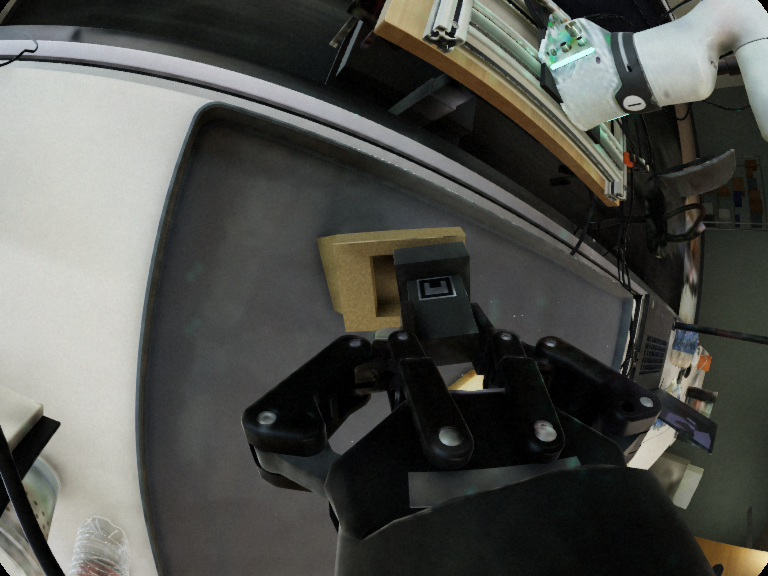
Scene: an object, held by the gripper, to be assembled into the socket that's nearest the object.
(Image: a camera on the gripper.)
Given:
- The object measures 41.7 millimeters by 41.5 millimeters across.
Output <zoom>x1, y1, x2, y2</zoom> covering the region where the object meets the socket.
<zoom>330, 160, 560, 390</zoom>
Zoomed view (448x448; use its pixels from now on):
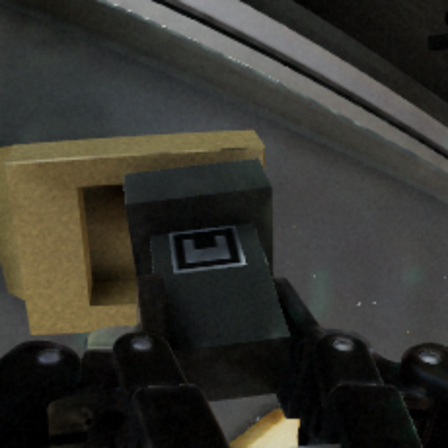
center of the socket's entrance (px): (149, 245)
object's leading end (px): (197, 223)
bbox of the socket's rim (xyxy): [76, 178, 216, 306]
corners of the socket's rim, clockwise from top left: (76, 187), (215, 178), (216, 299), (89, 306)
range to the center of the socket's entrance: 21.2 cm
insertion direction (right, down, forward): [0.04, -0.43, 0.90]
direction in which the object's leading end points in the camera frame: [0.02, -0.56, 0.83]
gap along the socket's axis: 0.007 m
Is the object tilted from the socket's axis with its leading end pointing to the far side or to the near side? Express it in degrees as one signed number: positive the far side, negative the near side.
-8.4
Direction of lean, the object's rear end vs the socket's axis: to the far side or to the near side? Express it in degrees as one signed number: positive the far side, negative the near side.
8.4
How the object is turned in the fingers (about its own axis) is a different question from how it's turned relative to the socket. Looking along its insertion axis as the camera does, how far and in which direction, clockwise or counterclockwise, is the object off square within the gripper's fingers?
It's 10.4° counterclockwise off square in the fingers.
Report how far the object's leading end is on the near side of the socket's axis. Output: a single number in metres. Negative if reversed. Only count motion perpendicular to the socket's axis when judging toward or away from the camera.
0.009
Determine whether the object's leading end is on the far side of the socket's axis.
no
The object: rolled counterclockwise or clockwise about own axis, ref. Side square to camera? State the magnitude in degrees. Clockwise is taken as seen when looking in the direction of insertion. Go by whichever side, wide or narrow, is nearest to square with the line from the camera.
clockwise, 5.3°
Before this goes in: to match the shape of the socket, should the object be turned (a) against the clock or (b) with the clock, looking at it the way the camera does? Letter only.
b
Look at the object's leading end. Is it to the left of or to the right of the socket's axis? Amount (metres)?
right, 0.017 m
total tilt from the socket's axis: 8.4°
